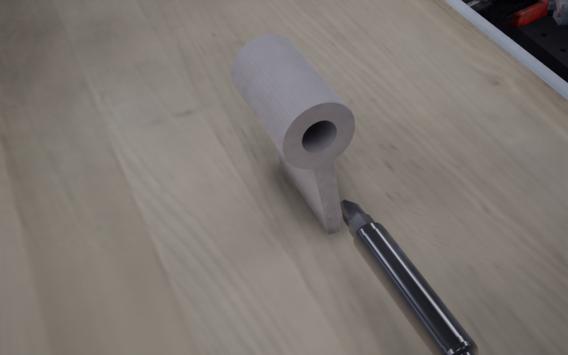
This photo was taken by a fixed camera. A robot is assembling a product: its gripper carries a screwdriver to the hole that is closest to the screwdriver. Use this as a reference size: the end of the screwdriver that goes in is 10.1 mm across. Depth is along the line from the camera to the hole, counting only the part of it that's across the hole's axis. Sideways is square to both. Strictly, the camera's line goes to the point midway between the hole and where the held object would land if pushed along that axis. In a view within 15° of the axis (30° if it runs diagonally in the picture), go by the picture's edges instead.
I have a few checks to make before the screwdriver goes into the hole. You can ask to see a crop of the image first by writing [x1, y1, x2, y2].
[230, 90, 450, 310]
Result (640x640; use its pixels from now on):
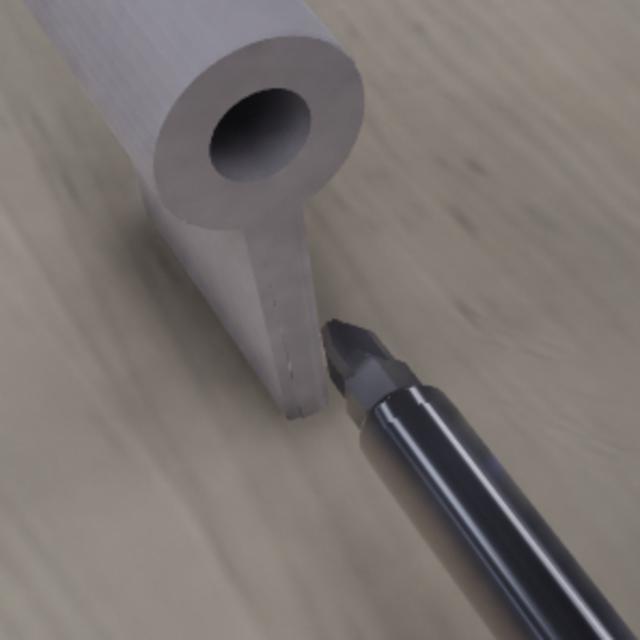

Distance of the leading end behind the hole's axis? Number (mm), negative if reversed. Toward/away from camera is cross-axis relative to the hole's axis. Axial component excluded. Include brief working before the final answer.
Leading end at (331, 327), hole at (260, 135)
Gap along the axis ≈ 27.8 mm
Pushed straight in, it lands at (216, 171)
Its miss has a component of 1.8 px away from the viewer
Scale that way ≈ 6.43 px/mm
Offset = 1.8 / 6.43 = 0.3 mm
So: +0.3
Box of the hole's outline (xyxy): [209, 88, 310, 182]
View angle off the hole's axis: 45°
